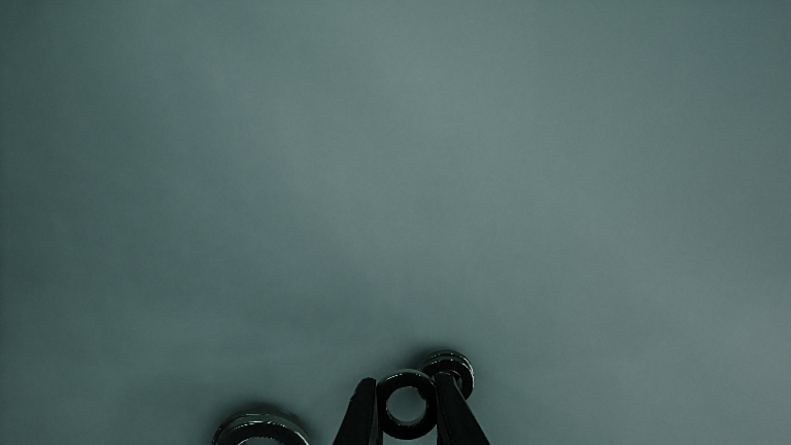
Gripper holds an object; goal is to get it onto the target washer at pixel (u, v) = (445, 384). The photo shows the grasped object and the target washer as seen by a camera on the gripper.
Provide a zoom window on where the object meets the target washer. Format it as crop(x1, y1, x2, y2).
crop(290, 185, 550, 445)
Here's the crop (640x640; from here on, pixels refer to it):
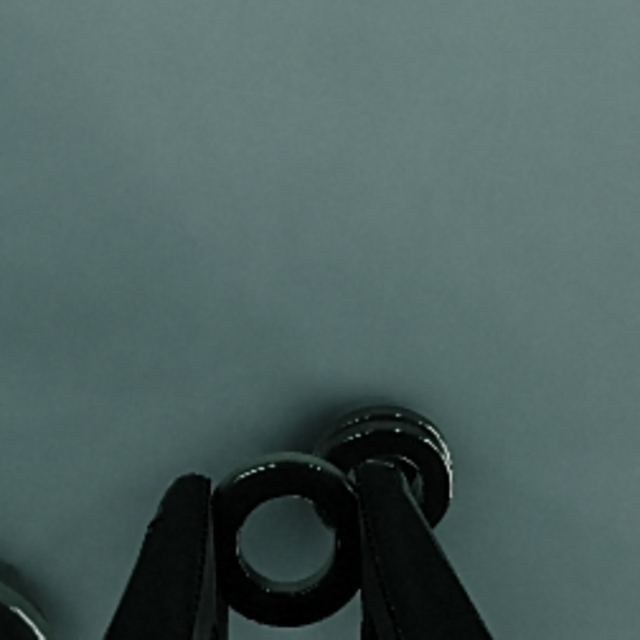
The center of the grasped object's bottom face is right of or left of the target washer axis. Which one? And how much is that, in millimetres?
Left, 12.7 mm
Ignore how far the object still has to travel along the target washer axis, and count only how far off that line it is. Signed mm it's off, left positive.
12.7 mm
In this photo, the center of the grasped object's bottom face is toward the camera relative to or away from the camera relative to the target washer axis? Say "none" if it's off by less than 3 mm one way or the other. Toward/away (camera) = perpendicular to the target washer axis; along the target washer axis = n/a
Toward
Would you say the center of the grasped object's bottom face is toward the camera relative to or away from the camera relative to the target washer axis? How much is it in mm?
Toward, 10.0 mm
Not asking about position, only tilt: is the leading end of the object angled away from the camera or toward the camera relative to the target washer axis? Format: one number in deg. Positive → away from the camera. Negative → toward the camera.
11
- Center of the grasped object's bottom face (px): (286, 535)
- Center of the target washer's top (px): (383, 491)
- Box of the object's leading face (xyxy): [200, 451, 372, 618]
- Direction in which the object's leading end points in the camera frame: [-0.01, -0.04, 1.00]
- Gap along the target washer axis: 16.3 mm
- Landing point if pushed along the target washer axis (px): (280, 441)
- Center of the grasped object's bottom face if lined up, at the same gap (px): (405, 591)
